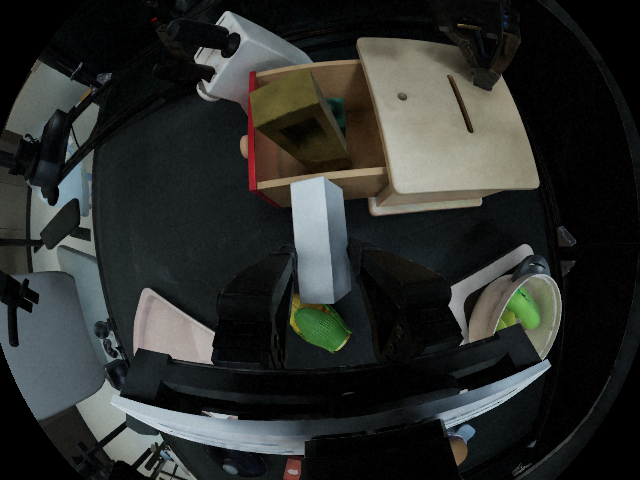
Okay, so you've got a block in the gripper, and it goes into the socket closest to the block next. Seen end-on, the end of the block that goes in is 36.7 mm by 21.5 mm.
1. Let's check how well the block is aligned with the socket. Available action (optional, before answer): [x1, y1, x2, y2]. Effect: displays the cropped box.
[210, 60, 480, 330]
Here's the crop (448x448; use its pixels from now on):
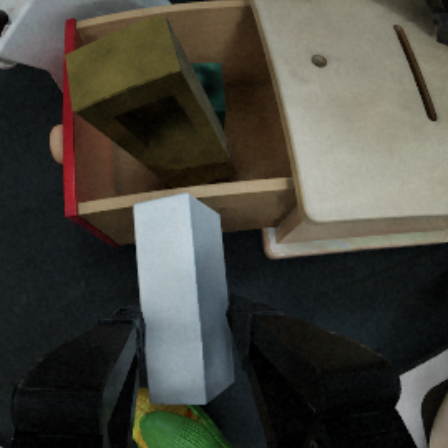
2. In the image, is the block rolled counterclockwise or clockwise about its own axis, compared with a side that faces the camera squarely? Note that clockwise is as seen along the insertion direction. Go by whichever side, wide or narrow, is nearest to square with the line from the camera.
Counterclockwise
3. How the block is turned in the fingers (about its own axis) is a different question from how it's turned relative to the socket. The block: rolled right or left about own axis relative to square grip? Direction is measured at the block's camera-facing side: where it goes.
Left
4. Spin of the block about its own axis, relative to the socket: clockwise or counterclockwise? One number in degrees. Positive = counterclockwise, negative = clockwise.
+6.3
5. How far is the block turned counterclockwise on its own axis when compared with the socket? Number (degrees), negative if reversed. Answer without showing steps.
+6.3
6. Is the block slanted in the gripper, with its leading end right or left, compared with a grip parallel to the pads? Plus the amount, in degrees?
Left, 3.8°
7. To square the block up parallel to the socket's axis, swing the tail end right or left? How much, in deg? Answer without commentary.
Right, 7.5°
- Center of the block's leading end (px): (179, 208)
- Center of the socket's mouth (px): (160, 125)
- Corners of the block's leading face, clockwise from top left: (131, 203), (187, 191), (220, 213), (173, 221)
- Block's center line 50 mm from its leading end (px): (191, 339)
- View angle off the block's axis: 74.8°
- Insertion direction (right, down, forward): [-0.22, -0.98, 0.03]
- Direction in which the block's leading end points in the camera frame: [-0.09, -1.00, 0.03]
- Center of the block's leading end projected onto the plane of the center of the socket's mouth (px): (160, 124)
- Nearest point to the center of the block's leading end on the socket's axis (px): (179, 209)
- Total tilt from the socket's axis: 7.5°
